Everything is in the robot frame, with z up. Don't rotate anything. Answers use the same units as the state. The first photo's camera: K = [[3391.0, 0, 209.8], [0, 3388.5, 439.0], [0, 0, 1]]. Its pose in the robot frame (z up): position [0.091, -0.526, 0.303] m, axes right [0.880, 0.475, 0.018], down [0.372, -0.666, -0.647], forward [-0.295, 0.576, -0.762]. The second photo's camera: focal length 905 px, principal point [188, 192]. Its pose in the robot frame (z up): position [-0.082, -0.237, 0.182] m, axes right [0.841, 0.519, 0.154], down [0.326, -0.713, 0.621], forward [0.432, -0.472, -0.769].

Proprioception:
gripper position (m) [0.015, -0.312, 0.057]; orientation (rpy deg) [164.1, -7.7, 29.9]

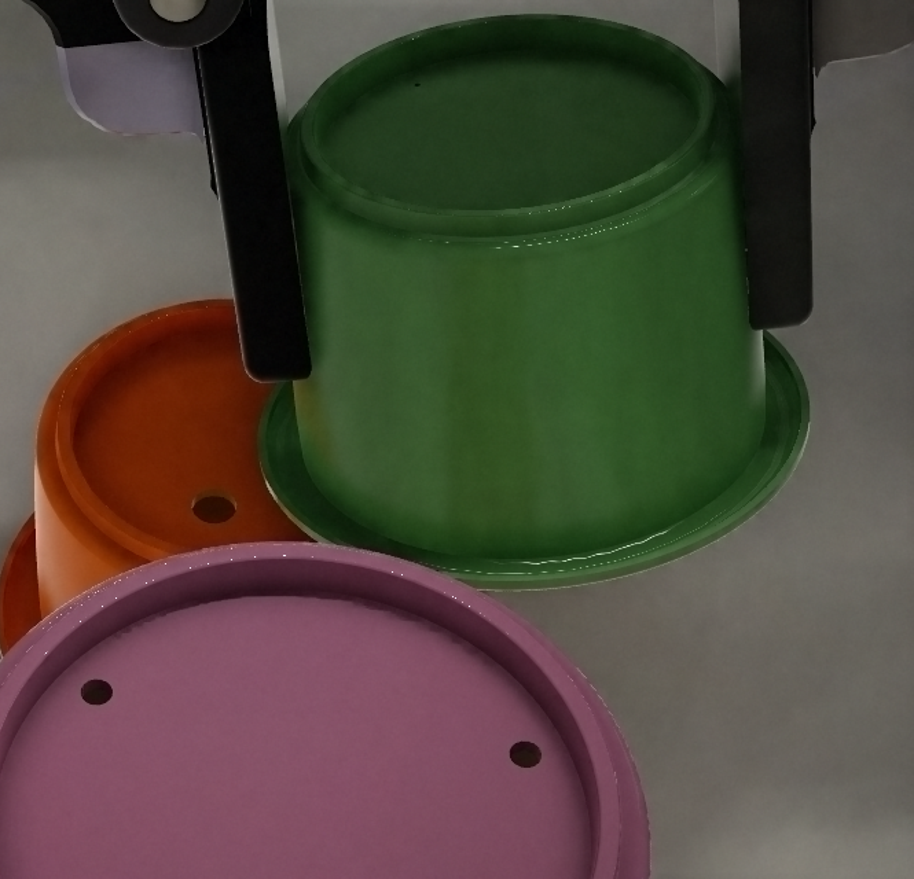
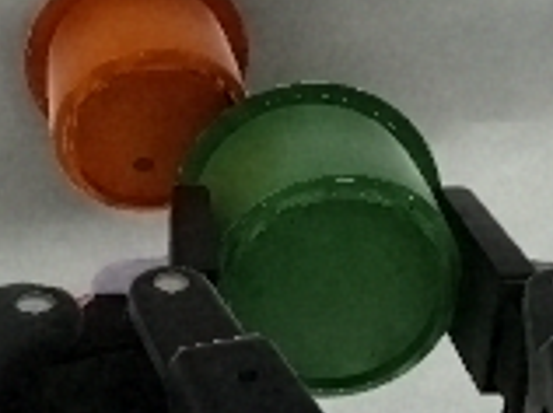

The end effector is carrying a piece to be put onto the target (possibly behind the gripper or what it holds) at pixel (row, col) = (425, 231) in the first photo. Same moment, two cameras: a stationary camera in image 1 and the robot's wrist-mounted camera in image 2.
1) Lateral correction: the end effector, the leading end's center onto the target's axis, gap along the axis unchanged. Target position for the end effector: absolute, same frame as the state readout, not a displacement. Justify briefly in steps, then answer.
Now at [0.015, -0.312, 0.057]
Move by [-0.031, -0.005, 0.000]
x: 0.015 - 0.031 = -0.016
y: -0.312 - 0.005 = -0.317
z: 0.057 + 0.000 = 0.057
Answer: [-0.016, -0.317, 0.057]
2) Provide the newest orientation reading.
[164.1, -7.7, 29.9]
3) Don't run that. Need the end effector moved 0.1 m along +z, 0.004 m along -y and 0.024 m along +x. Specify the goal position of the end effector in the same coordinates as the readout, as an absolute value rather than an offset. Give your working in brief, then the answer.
Now at [0.015, -0.312, 0.057]
Move by [0.024, -0.004, 0.100]
x: 0.015 + 0.024 = 0.039
y: -0.312 - 0.004 = -0.316
z: 0.057 + 0.100 = 0.157
Answer: [0.039, -0.316, 0.157]
